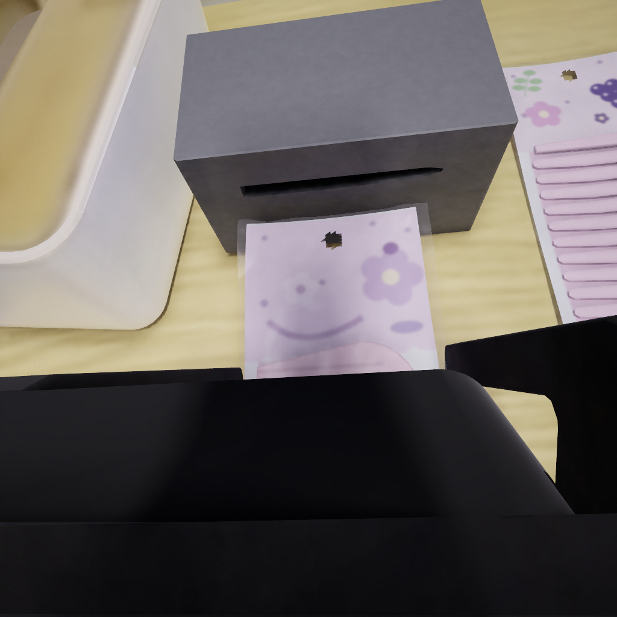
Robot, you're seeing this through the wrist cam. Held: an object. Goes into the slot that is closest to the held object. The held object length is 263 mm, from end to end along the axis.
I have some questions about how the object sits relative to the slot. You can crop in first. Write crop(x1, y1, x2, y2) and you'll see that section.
crop(160, 130, 530, 500)
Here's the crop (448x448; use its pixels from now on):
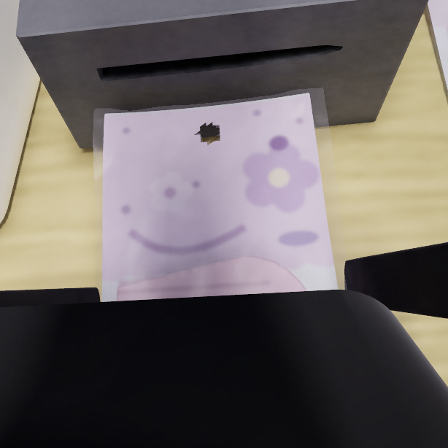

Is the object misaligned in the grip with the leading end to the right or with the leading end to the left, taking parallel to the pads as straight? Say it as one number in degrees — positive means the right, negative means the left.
-1.3

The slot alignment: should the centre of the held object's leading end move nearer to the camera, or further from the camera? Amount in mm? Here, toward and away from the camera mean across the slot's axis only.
9.3 mm nearer

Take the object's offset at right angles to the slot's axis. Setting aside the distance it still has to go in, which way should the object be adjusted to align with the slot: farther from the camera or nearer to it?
Nearer

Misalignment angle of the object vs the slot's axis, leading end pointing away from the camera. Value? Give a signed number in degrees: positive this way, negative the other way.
-1.2

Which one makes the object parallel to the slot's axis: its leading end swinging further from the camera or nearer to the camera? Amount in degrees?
1.2° further
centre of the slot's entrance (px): (218, 63)
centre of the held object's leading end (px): (206, 99)
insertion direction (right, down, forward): [-0.04, -0.92, 0.39]
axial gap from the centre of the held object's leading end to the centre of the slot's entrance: 4.7 mm
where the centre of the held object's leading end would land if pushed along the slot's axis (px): (205, 85)
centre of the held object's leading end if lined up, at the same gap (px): (219, 77)
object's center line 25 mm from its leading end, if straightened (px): (212, 177)
